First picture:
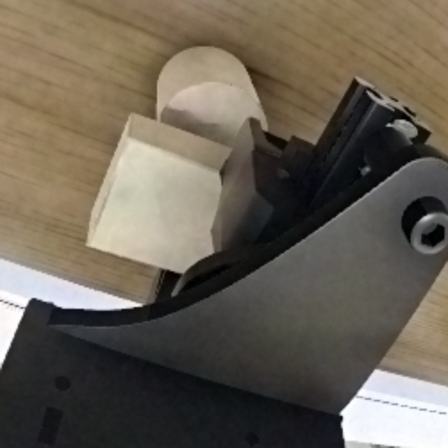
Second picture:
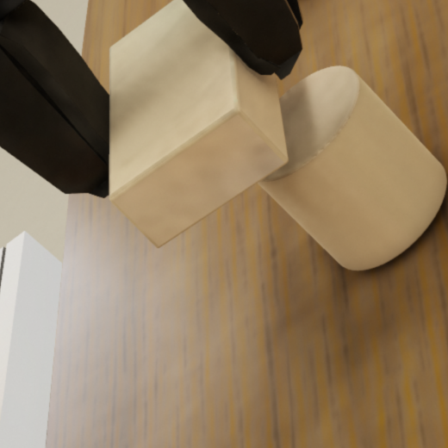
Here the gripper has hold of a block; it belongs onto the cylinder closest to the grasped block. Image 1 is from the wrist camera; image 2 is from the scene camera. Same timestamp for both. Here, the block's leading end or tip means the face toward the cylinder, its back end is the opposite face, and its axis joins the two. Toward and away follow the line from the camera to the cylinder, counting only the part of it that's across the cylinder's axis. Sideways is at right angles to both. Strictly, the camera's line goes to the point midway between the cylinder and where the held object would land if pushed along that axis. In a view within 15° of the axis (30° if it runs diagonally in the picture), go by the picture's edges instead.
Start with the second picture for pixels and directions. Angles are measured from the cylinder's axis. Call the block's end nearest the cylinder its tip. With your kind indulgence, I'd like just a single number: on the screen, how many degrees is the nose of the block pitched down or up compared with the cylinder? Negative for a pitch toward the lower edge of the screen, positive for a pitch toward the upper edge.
-3°
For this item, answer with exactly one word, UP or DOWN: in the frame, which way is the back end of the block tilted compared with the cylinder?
UP
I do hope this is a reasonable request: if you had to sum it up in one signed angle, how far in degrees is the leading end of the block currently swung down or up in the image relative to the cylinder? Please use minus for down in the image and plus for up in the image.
-3°
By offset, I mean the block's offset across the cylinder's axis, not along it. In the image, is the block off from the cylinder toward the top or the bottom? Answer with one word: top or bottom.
bottom
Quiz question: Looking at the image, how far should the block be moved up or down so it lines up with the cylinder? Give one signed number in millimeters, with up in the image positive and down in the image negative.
+12.2 mm
